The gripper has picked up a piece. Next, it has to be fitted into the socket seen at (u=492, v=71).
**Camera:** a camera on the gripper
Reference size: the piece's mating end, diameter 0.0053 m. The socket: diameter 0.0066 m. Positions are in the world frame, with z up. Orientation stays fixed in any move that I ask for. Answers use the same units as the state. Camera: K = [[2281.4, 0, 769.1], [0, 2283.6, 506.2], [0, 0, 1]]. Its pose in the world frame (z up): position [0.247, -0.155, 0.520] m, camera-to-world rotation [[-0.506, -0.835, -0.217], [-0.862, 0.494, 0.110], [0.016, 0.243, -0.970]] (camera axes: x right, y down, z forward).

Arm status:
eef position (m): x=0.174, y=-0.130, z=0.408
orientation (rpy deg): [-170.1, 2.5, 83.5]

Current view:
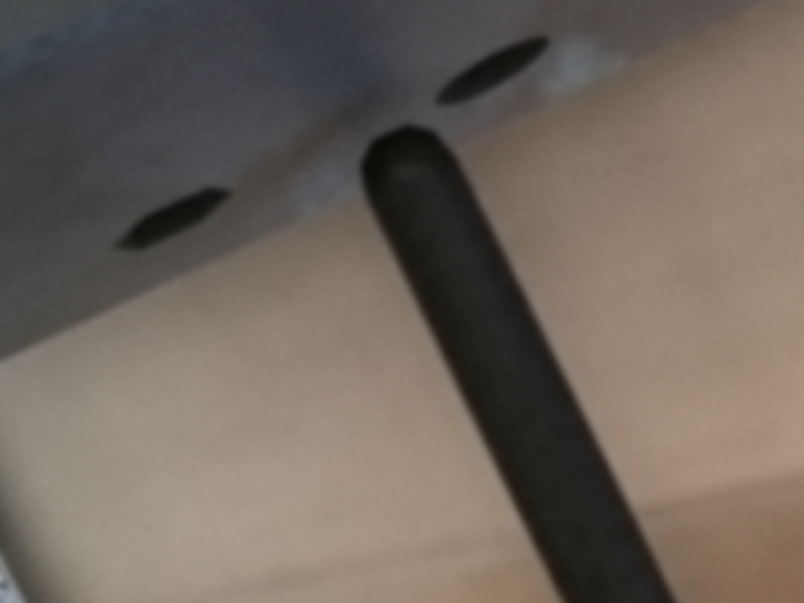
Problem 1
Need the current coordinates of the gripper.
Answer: x=0.174, y=-0.130, z=0.408
